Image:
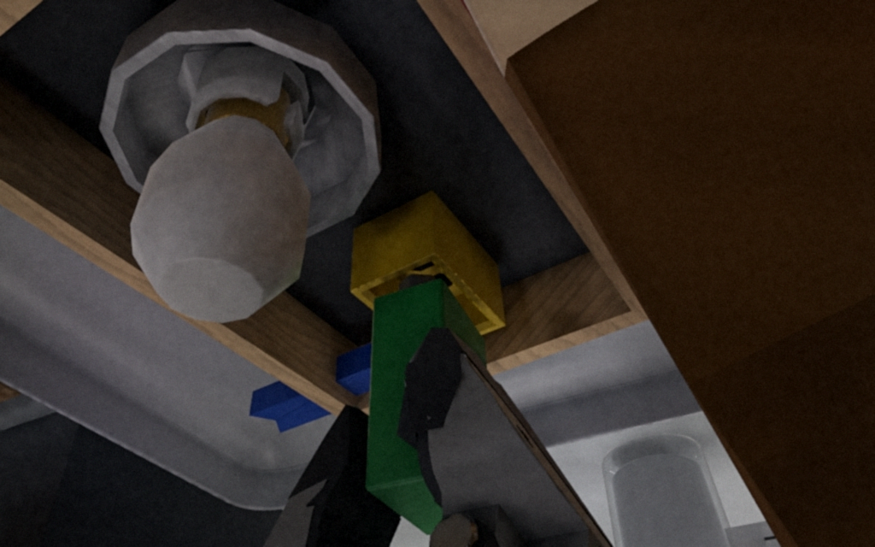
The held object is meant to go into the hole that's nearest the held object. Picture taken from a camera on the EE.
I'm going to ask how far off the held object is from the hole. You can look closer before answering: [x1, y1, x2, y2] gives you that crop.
[130, 47, 630, 547]
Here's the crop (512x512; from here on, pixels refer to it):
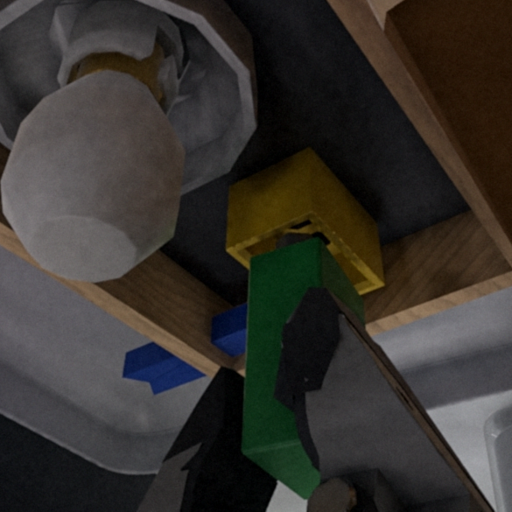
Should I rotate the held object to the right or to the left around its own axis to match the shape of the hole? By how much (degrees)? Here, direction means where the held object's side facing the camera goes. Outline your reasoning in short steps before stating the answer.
Across its leading end, its midline runs from (288, 260) to (323, 250)
Matched to the hole, that would run from (289, 262) to (322, 248)
So it's rolled about 8° to the right
Final answer: 8° left
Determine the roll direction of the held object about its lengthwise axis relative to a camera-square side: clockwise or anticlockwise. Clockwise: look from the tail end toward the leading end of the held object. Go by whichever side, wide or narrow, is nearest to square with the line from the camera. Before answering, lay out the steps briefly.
Across its leading end, its midline runs from (288, 260) to (323, 250)
Square to the camera, that would run from (286, 256) to (325, 255)
So it's rolled about 23° anticlockwise
Final answer: Anticlockwise
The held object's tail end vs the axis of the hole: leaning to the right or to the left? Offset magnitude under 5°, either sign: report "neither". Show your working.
Leading end at (305, 255)
50 mm back along its center line: (310, 442)
If it were straight, that would be at (313, 441)
The difference has a component of 3.3 px to the left
At about 4.75 px/mm, that's 3.3 / 4.75 = 0.7 mm
Its tail end leans asin(0.7 / 50) = 1° that way, so its leading end points to the right
Final answer: neither
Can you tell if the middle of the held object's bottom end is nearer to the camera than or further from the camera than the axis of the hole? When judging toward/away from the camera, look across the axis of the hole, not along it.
Nearer
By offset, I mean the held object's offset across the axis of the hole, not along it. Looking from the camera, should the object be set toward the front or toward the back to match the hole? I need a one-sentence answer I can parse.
It should be set toward the back.
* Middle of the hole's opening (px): (308, 268)
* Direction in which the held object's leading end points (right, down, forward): [-0.03, -0.77, 0.64]
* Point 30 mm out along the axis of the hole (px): (312, 367)
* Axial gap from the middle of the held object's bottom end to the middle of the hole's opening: 3.1 mm
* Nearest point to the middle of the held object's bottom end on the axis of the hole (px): (308, 278)
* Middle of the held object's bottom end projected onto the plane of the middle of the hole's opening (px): (305, 246)
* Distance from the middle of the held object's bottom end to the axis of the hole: 9.7 mm
